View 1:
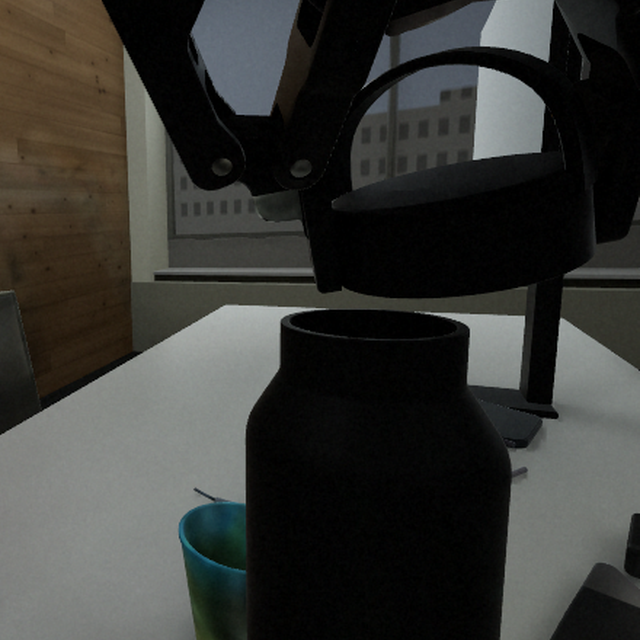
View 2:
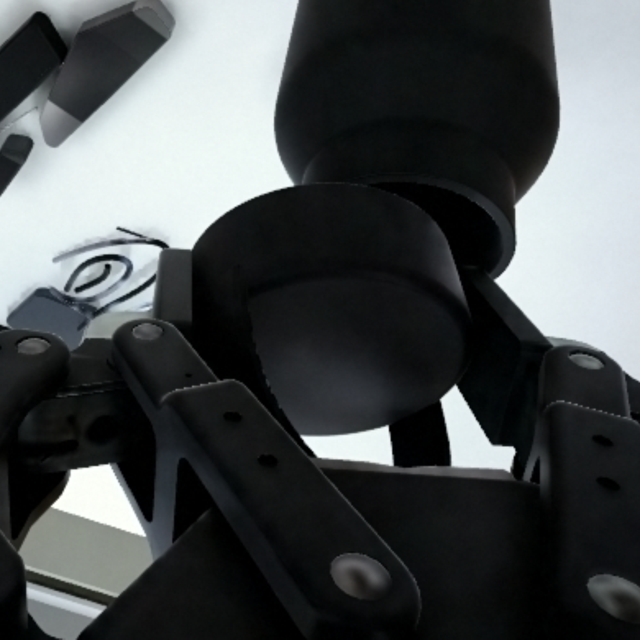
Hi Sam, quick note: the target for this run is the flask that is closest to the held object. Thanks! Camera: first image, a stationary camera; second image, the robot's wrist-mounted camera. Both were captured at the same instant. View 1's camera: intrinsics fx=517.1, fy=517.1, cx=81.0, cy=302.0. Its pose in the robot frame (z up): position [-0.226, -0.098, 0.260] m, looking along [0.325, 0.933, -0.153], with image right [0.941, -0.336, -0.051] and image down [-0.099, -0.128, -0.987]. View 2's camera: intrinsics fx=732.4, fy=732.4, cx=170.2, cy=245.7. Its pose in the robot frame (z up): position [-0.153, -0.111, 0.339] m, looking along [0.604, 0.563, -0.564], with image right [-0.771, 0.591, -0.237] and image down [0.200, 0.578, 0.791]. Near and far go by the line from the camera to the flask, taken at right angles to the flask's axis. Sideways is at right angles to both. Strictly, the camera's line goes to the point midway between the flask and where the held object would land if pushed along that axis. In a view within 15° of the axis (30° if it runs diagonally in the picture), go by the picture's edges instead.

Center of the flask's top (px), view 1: (367, 322)
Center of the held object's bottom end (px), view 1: (450, 262)
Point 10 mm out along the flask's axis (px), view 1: (368, 290)
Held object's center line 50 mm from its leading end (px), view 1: (428, 84)
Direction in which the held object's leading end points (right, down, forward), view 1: [0.28, 0.93, 0.23]
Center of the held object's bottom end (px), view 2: (314, 280)
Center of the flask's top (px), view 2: (399, 245)
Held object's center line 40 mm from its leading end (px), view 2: (334, 436)
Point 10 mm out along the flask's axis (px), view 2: (397, 278)
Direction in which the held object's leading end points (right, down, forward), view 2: [0.04, -0.71, 0.70]
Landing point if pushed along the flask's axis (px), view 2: (323, 216)
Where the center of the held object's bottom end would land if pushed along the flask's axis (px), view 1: (446, 326)

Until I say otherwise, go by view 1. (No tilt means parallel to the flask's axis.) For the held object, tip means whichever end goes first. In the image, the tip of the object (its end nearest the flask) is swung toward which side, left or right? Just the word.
right

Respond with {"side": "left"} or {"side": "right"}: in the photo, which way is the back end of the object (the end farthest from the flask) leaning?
{"side": "left"}

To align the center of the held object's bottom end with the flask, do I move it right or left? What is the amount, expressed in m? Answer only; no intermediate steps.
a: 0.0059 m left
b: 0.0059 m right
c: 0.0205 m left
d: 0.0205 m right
c

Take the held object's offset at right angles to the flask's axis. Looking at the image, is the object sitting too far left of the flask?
No

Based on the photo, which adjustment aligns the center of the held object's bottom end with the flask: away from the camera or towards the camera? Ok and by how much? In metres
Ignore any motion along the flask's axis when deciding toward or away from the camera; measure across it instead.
Away, 0.0006 m

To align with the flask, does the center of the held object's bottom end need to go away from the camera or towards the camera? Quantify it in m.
Away, 0.0006 m

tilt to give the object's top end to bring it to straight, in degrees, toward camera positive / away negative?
-11°

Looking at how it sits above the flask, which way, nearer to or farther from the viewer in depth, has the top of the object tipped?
Toward the viewer

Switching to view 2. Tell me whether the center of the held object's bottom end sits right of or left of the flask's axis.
Left
